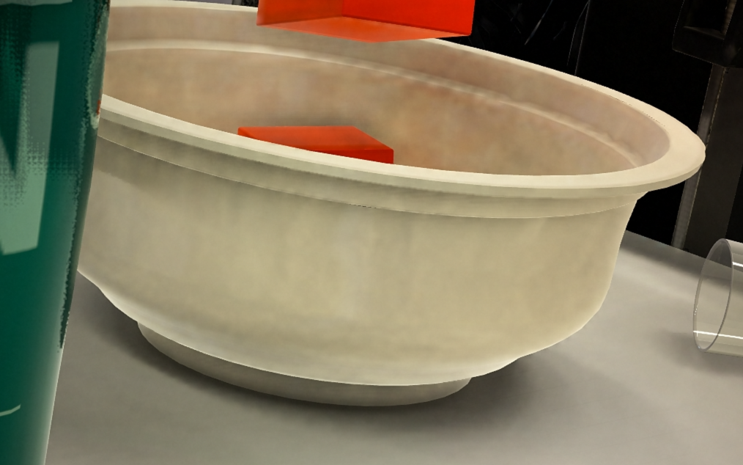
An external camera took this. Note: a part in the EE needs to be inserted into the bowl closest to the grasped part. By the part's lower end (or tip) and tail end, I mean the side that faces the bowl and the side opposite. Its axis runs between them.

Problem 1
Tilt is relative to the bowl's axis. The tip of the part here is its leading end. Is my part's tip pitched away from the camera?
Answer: No.
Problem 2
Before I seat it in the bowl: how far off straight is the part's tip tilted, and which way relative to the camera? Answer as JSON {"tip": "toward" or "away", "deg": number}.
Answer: {"tip": "toward", "deg": 14}
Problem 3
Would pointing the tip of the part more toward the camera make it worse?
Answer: Yes
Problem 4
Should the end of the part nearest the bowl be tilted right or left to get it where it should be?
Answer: left
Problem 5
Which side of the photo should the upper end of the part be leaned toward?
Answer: The right.
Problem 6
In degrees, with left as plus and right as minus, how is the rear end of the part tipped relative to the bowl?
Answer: +3°
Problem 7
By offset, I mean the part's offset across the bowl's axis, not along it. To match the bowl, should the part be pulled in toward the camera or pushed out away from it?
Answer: Pulled in
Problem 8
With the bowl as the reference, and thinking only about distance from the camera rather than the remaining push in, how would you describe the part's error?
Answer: Further from the camera than the target
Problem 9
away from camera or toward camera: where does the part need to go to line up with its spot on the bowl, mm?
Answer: toward camera, 13.5 mm
